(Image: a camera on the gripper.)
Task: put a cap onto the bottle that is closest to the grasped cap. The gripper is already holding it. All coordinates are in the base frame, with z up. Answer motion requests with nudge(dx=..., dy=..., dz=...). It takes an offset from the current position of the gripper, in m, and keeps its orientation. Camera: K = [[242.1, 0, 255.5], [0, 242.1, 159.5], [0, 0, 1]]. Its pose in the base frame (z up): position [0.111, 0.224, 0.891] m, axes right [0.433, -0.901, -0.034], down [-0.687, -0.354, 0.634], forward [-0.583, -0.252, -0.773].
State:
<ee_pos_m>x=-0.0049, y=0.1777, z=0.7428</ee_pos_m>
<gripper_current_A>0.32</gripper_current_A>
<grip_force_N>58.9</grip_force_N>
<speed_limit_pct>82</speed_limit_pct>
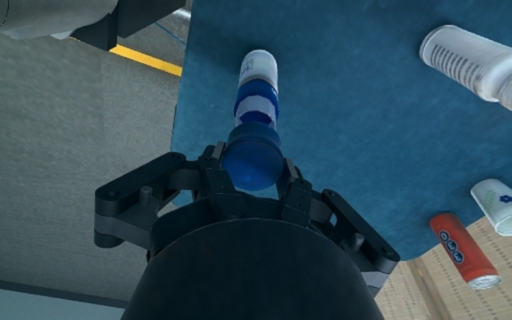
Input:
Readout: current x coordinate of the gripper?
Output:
-0.0049
